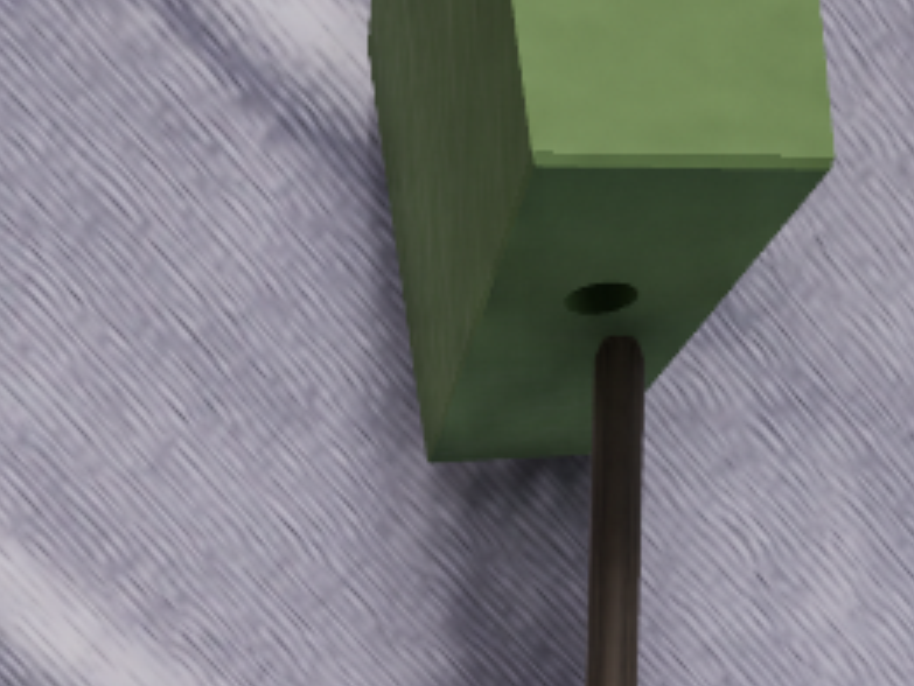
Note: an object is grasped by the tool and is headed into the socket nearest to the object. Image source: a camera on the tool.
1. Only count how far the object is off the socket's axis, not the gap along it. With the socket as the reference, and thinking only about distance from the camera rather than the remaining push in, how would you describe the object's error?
Further from the camera than the target

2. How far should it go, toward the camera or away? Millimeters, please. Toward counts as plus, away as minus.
+8 mm

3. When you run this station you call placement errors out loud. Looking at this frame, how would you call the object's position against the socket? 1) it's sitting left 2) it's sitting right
2

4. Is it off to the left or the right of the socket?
right

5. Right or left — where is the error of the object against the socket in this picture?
Right

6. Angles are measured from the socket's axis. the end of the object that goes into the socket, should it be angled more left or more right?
left

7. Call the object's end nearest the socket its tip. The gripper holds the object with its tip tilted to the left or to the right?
The tip is tilted to the right.

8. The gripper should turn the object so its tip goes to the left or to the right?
So the tip goes to the left.
